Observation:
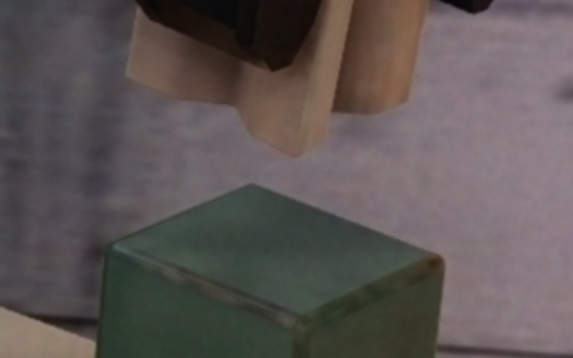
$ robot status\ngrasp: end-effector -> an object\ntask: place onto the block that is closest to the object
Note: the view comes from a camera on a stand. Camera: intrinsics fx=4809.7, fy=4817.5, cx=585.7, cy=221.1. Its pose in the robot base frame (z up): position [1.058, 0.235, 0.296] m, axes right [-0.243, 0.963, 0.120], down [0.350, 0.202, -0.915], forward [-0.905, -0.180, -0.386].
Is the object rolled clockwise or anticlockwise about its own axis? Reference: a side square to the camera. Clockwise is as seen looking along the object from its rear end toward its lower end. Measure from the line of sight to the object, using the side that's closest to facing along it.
Clockwise

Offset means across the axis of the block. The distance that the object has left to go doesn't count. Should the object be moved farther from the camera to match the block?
No

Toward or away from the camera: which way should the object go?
Toward the camera

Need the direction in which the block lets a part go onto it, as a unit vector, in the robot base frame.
[0.00, 0.00, -1.00]

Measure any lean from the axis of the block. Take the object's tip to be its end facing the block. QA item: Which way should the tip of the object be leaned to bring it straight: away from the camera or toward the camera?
The tip should be leaned 4° toward the camera.

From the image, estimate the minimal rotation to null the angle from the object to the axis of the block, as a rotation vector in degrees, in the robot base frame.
[5, -2, 0]
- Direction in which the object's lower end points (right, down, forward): [-0.20, 0.88, 0.44]

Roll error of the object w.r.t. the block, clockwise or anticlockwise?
Anticlockwise

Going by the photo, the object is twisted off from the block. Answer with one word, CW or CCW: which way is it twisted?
CCW
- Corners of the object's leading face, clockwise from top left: (120,77), (242,23), (414,102), (295,160)

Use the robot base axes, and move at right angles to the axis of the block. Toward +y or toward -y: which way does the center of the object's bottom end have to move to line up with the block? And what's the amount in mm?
+y, 3 mm
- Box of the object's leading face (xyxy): [120, 23, 414, 160]
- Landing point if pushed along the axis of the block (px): (253,238)

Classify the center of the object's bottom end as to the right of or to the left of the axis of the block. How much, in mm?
Left, 3 mm

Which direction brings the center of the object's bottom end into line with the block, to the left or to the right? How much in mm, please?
Right, 3 mm
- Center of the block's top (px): (277,247)

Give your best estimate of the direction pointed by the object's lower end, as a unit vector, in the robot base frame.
[-0.04, -0.09, -0.99]
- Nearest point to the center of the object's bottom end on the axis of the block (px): (292,99)
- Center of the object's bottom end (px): (268,90)
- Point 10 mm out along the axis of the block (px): (285,168)

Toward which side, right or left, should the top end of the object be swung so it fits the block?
left

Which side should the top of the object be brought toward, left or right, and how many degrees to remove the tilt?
Left, 5°
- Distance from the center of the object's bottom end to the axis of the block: 3 mm
